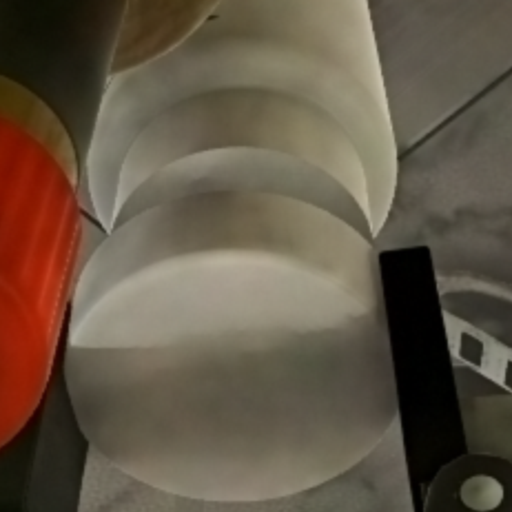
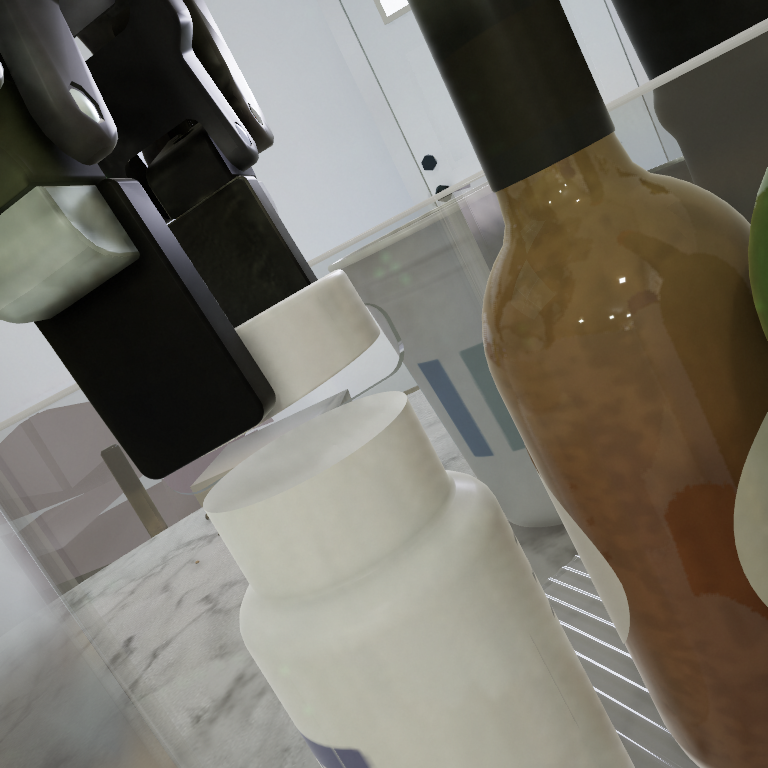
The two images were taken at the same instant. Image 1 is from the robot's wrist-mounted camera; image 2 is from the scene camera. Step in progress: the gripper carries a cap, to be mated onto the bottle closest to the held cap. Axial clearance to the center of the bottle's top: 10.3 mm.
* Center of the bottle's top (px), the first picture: [241, 261]
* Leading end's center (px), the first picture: [235, 318]
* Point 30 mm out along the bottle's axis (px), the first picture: [238, 402]
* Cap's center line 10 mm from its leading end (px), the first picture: [234, 368]
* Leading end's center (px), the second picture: [268, 399]
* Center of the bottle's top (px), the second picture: [305, 446]
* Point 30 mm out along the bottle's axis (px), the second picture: [220, 296]
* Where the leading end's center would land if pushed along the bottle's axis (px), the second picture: [295, 449]
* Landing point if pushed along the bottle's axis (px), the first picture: [236, 274]
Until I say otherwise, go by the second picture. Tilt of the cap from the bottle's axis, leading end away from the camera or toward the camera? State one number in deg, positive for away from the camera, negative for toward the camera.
-1.5
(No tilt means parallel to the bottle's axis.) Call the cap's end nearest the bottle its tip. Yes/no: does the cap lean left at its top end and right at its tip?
yes
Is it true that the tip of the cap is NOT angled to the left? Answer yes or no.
yes
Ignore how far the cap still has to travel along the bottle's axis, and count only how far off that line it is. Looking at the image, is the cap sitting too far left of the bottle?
Yes
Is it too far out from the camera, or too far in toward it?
Too far out from the camera, 1.8 mm.
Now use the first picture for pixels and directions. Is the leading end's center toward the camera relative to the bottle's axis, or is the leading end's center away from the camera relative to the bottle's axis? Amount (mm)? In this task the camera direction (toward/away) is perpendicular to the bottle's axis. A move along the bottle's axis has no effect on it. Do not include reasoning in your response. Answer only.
Away, 2.4 mm
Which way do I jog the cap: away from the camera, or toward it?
toward
